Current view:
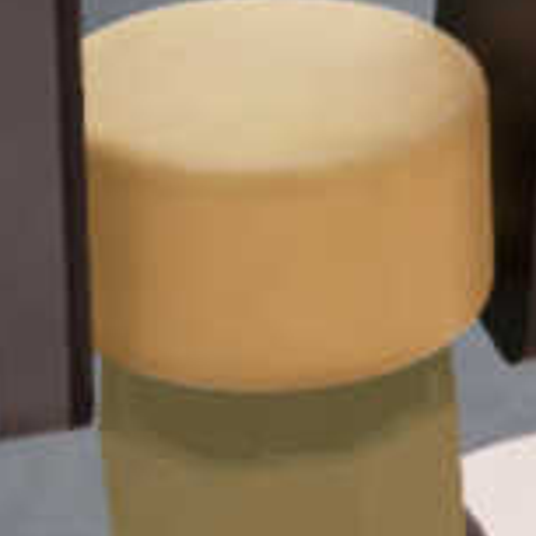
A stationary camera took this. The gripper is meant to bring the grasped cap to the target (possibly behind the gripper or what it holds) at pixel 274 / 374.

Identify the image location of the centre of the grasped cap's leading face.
(269, 289)

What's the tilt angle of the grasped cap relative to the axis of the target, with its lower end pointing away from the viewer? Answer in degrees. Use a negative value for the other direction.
-1

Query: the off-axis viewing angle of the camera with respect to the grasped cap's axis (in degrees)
62°

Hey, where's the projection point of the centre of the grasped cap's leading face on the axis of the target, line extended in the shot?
(272, 345)

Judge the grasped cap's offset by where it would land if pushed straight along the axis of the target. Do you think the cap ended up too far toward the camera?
No

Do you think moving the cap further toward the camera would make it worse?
No

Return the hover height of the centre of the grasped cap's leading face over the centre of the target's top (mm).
2.3 mm

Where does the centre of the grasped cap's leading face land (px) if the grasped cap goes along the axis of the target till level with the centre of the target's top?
(272, 318)

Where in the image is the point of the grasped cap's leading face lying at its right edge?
(492, 280)

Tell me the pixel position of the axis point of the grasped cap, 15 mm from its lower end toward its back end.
(264, 92)

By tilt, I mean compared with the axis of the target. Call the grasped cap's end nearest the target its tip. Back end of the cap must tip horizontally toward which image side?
Left

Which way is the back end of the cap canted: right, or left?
It's canted right.
